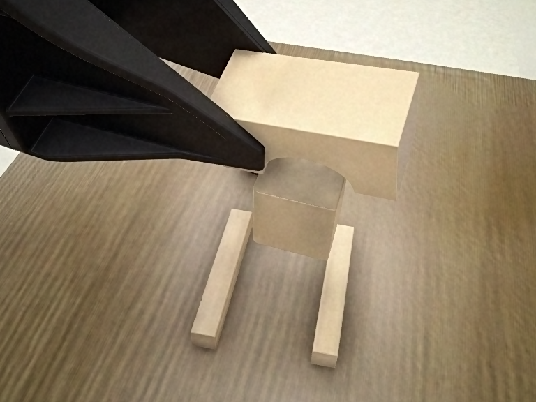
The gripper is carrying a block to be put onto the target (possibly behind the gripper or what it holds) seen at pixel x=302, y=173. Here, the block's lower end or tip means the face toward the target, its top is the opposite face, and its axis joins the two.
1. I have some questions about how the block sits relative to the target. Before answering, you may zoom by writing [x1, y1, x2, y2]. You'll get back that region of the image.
[160, 10, 450, 300]
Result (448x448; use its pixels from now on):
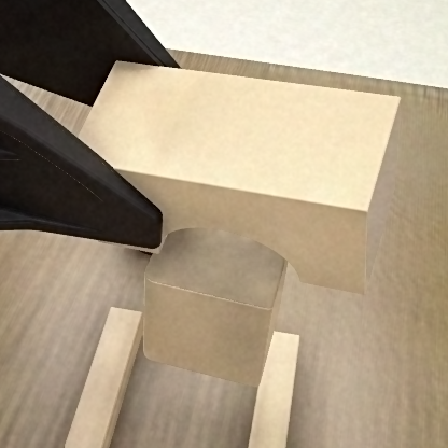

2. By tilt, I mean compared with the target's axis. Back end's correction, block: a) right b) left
a

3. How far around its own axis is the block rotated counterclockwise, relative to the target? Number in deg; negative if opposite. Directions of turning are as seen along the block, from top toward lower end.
-3.6

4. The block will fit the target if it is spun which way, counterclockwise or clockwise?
counterclockwise
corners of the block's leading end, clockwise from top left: [140, 148], [395, 188], [365, 295], [97, 242]
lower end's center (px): [244, 216]
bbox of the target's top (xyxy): [139, 200, 296, 309]
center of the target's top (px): [220, 252]
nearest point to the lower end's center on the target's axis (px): [223, 218]

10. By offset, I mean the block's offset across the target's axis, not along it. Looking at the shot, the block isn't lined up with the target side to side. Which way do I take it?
Left

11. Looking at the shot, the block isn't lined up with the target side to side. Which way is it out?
Right

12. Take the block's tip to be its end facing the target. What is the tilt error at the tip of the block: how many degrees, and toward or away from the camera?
11.7° away from the camera

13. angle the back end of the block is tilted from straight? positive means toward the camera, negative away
+11.7°

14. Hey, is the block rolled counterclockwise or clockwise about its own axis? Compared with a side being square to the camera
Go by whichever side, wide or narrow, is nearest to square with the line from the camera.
clockwise
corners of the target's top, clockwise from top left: [175, 200], [296, 226], [271, 309], [139, 278]
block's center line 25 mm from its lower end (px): [232, 142]
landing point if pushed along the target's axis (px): [240, 249]
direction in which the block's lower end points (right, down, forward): [0.17, 0.53, 0.83]

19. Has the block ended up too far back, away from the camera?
Yes

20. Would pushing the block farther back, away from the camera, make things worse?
Yes
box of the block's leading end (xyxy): [97, 148, 395, 295]
